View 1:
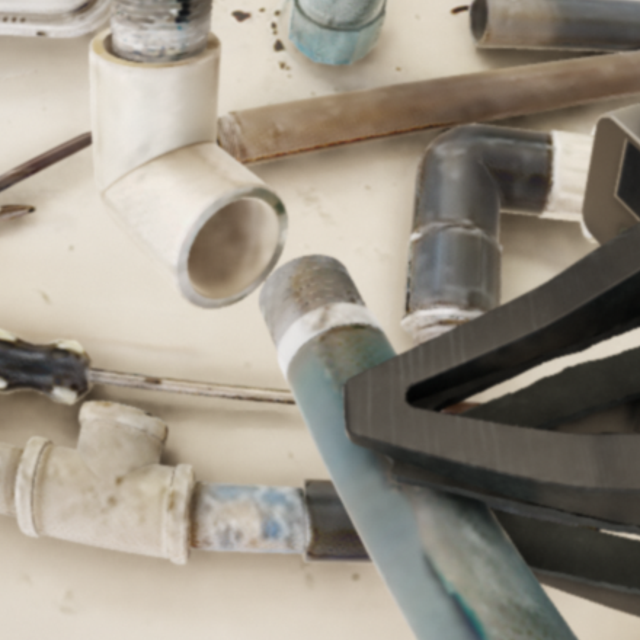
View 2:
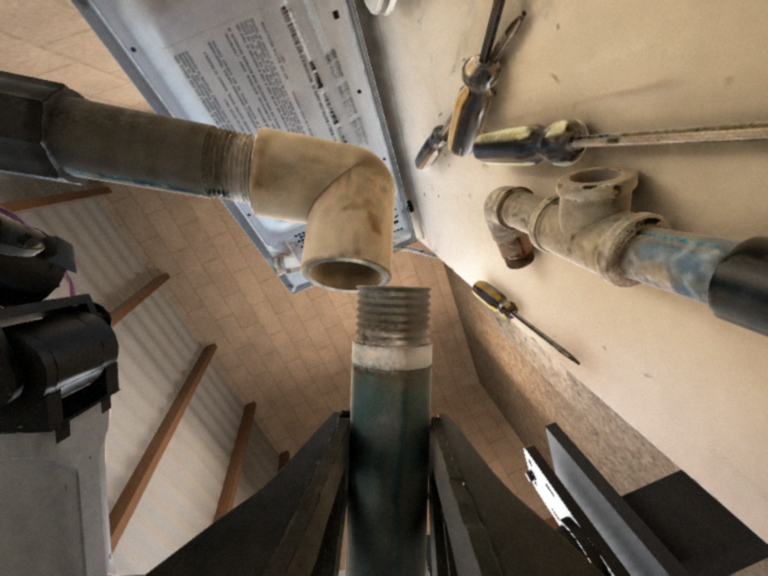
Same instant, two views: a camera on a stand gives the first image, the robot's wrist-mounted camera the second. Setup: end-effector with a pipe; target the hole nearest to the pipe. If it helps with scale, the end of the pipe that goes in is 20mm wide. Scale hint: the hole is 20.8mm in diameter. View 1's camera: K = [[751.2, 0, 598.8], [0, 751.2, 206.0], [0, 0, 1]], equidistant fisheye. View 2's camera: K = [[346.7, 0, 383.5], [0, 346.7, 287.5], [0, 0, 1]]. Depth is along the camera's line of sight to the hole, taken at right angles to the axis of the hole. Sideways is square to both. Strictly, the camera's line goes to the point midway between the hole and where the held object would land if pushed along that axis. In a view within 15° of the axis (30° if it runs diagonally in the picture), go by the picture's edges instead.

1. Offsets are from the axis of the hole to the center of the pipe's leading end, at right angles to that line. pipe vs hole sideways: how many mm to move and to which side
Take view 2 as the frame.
13.6 mm, left

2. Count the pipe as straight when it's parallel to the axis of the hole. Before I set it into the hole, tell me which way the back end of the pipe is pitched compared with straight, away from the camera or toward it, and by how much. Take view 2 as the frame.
Away from the camera by 21°

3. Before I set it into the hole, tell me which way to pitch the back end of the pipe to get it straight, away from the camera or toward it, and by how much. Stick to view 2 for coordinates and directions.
Toward the camera by 21°

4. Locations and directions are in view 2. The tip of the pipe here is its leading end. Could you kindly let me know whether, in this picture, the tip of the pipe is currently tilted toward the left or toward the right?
The tip is tilted toward the left.

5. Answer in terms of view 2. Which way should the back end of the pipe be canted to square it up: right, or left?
It should be canted left.

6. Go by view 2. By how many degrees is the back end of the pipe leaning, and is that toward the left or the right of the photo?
2°, toward the right.

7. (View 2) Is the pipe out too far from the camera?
No

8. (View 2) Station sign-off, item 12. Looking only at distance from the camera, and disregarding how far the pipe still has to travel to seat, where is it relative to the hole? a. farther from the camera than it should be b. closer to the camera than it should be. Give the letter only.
b

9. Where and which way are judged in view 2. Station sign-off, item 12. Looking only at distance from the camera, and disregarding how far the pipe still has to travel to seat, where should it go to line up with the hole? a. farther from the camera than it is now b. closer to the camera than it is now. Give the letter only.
a
